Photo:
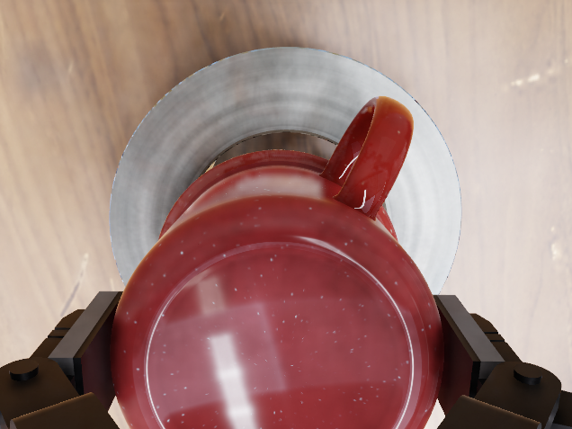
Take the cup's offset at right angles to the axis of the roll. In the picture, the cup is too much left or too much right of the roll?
Too much left
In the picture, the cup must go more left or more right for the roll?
More right
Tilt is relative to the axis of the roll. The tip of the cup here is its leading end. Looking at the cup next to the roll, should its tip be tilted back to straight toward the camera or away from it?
Its tip should be tilted back toward the camera.
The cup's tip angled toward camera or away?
away
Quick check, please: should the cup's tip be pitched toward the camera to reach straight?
Yes
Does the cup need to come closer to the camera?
Yes.
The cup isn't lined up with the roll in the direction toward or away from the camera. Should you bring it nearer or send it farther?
Nearer
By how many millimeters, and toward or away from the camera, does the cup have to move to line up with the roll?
11 mm toward the camera.
